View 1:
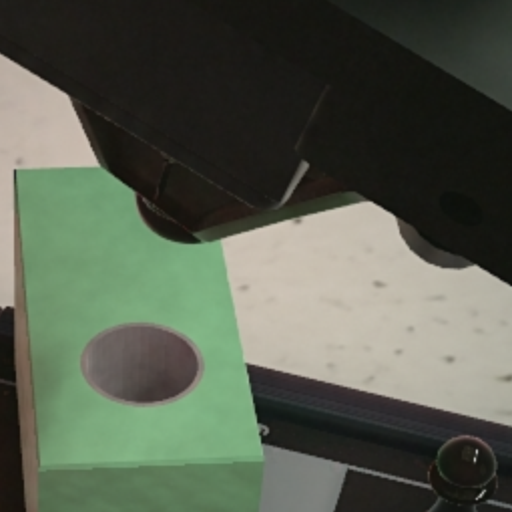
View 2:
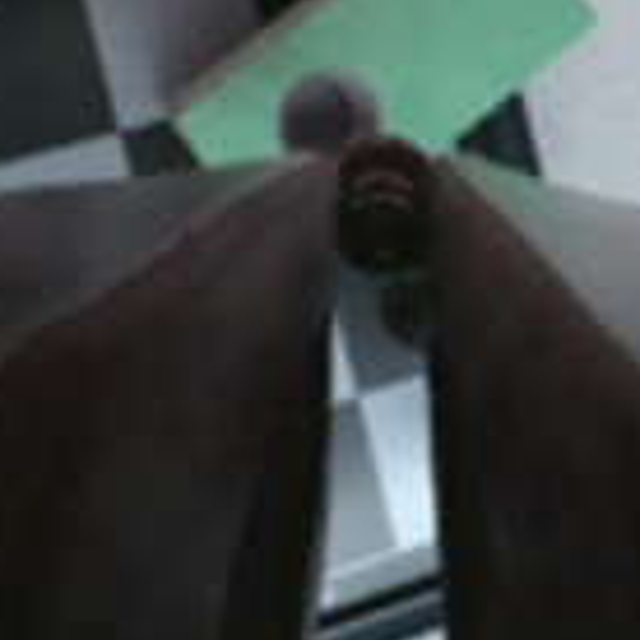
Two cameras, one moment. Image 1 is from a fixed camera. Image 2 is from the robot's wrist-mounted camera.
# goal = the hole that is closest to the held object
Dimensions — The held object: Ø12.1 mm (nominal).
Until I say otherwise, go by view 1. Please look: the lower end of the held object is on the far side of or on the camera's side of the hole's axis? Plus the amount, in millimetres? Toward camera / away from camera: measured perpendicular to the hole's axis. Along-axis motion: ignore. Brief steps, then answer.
View 1: leading end at (191, 200), hole at (142, 363)
View 2: leading end at (381, 190), hole at (329, 124)
Let g be the gap along the axis, d the offset away from view 1's camera, and s the offset to the right in view 1
s ≈ 4.5 mm
In view 1 it looks 17.8 mm out along the axis: 0.73 g + 0.68 d - 0.01 s = 17.8
In view 2 it looks 5.2 mm across the axis (down is positive): -0.7 d + 0.71 s = 5.2
Solving: g = 27.1 mm, d = -2.9 mm
=> Camera's side, 2.9 mm
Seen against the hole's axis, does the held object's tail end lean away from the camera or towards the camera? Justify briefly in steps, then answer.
If it were straight, the held object would be seen about 52° from end-on
It's seen about 37° from end-on
Its tail end leans 52 - 37 = 15° towards the camera, so its leading end points away from the camera
=> Towards
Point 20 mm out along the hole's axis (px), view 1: (148, 231)
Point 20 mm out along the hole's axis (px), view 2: (367, 134)
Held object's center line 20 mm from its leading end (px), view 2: (382, 237)
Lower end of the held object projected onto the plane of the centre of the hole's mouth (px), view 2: (327, 164)
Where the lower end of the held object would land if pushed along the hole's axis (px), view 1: (179, 382)
